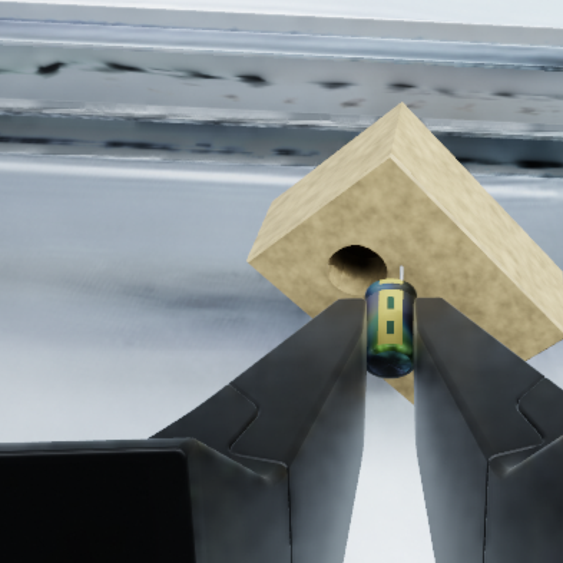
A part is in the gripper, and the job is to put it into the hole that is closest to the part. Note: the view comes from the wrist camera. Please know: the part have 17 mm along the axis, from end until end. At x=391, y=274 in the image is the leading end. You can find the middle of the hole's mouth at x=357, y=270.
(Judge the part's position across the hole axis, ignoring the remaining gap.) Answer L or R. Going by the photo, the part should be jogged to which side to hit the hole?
L
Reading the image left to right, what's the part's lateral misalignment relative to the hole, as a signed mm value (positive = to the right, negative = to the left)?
+5.6 mm
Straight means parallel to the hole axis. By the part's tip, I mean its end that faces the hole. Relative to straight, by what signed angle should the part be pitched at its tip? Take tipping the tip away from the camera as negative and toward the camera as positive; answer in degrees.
-10.5°
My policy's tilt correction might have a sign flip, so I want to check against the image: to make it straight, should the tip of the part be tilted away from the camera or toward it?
The tip should be tilted away from the camera.
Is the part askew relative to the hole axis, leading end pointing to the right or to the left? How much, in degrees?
Left, 7.0°
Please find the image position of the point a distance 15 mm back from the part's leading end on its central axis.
x=390, y=350
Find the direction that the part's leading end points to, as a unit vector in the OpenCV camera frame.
[-0.06, -0.66, 0.75]
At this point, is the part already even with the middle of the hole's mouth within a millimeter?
Yes
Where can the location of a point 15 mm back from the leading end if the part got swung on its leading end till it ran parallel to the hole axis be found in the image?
x=380, y=336
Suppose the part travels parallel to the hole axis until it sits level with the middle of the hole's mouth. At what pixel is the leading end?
x=391, y=272
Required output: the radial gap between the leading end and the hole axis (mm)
5.7 mm
